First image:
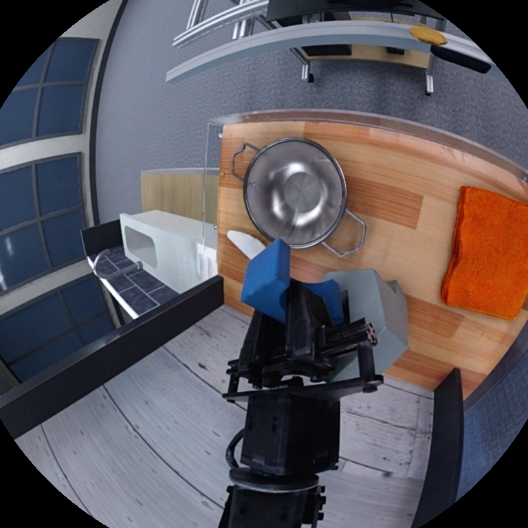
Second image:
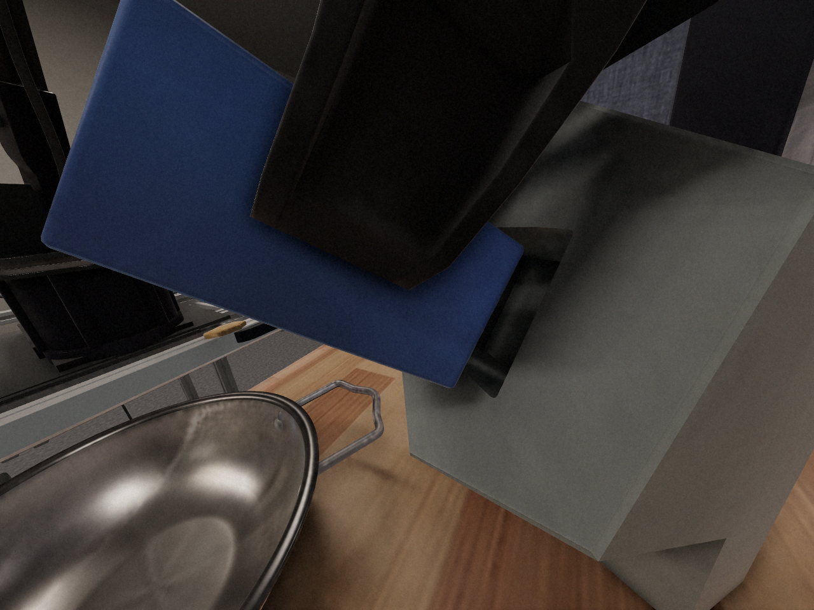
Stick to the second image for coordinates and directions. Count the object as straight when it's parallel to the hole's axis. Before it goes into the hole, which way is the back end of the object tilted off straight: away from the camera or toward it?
The back end is tilted 3° away from the camera.
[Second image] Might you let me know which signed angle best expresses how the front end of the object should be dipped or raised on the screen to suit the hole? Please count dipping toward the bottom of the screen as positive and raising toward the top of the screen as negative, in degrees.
-6°
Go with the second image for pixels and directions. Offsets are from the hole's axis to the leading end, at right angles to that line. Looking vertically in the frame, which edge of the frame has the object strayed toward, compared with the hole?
The bottom edge
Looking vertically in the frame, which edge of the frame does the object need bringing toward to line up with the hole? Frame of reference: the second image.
The top edge
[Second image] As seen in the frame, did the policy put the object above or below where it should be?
Below
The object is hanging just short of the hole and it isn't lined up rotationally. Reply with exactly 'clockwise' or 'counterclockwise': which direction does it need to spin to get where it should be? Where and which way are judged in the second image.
clockwise
